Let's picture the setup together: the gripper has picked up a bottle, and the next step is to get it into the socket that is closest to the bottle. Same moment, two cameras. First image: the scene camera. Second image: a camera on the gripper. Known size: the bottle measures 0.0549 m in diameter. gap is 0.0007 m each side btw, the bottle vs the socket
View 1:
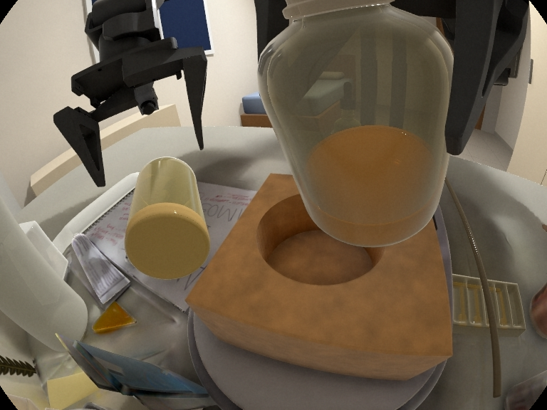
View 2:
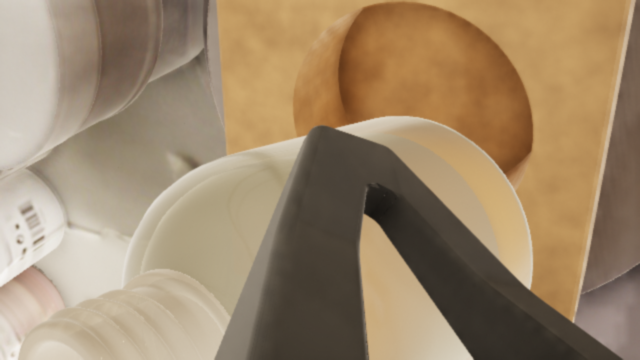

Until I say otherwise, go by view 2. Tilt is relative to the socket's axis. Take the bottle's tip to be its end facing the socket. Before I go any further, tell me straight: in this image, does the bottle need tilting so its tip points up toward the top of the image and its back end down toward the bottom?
Yes

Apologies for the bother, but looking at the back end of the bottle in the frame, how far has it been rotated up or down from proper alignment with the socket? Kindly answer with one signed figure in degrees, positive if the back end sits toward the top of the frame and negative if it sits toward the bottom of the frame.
+10°

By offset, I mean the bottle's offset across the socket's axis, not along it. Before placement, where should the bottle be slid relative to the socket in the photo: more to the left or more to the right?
It should be slid more to the left.

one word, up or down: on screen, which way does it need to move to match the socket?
up

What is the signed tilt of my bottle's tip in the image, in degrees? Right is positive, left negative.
14°

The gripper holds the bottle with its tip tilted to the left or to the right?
The tip is tilted to the right.
